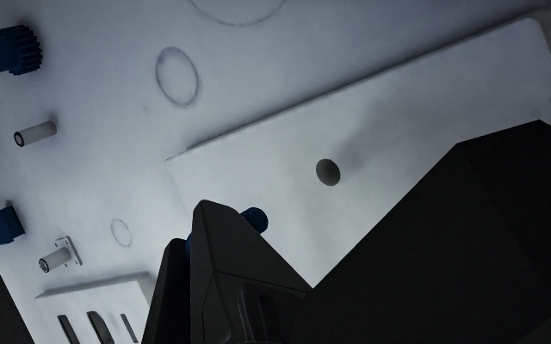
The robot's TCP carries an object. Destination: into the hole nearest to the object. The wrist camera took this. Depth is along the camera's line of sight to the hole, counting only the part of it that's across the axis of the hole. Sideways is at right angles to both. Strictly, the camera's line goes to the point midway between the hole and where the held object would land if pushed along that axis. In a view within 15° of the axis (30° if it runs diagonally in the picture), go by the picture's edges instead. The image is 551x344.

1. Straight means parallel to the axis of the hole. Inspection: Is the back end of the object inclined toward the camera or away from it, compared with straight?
The back end is inclined 14.3° toward the camera.

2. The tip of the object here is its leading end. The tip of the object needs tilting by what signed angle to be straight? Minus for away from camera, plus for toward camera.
+14.3°

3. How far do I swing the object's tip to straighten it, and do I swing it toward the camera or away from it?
14.3°, toward the camera

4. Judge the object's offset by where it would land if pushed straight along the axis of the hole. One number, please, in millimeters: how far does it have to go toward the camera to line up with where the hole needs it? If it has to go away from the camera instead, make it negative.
+9.8 mm

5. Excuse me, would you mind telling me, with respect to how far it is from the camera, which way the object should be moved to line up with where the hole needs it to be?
Nearer the camera

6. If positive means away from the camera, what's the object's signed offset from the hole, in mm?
+9.8 mm
